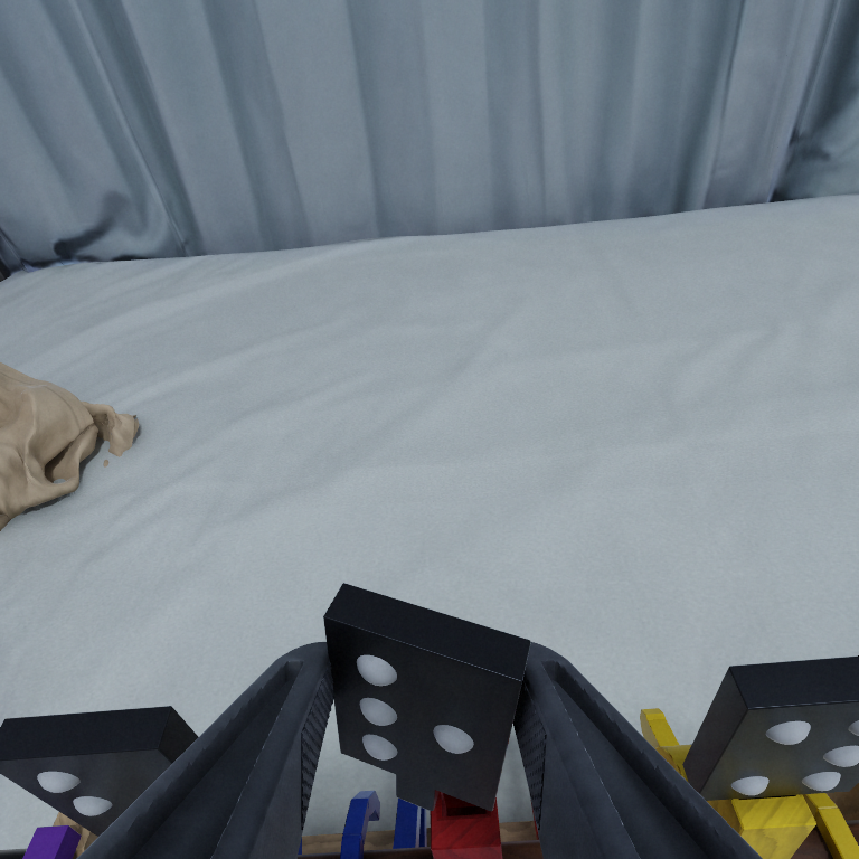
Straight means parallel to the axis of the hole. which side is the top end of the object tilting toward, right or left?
right
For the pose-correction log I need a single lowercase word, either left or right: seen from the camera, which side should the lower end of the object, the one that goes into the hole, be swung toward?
right
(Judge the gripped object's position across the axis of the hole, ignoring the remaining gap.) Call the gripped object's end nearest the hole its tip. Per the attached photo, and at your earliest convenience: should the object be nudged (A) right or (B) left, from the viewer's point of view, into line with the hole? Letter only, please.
A
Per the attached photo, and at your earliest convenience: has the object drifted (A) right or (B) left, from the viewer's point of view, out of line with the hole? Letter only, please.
B
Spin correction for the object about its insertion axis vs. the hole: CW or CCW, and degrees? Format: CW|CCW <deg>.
CCW 20
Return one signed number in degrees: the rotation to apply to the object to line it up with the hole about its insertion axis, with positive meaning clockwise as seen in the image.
-20
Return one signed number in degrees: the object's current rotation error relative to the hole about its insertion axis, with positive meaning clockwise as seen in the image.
20
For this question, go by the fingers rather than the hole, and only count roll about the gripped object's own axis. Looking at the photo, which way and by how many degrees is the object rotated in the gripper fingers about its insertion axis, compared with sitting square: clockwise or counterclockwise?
clockwise, 19°
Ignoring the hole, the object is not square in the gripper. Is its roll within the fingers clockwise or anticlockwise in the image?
Clockwise
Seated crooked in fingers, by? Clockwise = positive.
+19°
